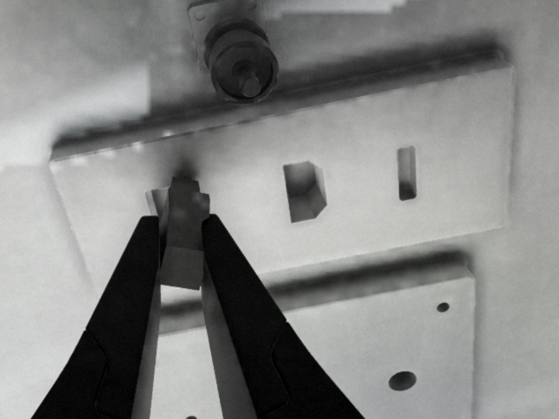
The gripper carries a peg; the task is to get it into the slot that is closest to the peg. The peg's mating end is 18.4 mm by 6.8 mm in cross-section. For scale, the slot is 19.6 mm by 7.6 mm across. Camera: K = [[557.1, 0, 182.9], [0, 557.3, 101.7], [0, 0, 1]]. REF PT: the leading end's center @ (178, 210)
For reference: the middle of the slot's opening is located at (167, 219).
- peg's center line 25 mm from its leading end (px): (182, 266)
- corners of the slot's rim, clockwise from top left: (144, 191), (173, 186), (188, 244), (161, 250)
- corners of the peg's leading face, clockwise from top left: (172, 176), (198, 181), (183, 243), (158, 239)
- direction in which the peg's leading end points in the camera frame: [-0.05, -0.30, 0.95]
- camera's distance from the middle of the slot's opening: 15.1 cm
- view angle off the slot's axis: 37°
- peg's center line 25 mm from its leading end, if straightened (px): (182, 279)
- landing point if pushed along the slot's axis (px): (177, 204)
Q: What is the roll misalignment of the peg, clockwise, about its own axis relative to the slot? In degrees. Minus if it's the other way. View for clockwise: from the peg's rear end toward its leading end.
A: 24
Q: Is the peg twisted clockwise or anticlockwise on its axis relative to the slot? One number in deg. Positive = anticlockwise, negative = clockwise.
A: -24
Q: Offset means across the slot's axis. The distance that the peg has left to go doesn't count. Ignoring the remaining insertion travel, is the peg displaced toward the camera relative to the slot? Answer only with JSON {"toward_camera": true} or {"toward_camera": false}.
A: {"toward_camera": true}
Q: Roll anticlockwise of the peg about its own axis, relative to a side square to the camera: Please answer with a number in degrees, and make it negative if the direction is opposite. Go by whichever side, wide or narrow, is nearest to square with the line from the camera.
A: -16
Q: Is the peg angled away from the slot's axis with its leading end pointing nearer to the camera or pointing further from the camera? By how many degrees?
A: further, 8°
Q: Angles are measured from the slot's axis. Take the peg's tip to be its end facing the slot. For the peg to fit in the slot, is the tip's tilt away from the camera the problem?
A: Yes
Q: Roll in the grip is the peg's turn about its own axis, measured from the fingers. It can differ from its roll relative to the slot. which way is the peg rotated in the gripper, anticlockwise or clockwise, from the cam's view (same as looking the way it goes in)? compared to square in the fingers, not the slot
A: clockwise
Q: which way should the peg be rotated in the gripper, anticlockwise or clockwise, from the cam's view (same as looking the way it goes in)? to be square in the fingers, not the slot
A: anticlockwise
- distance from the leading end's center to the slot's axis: 5.5 mm
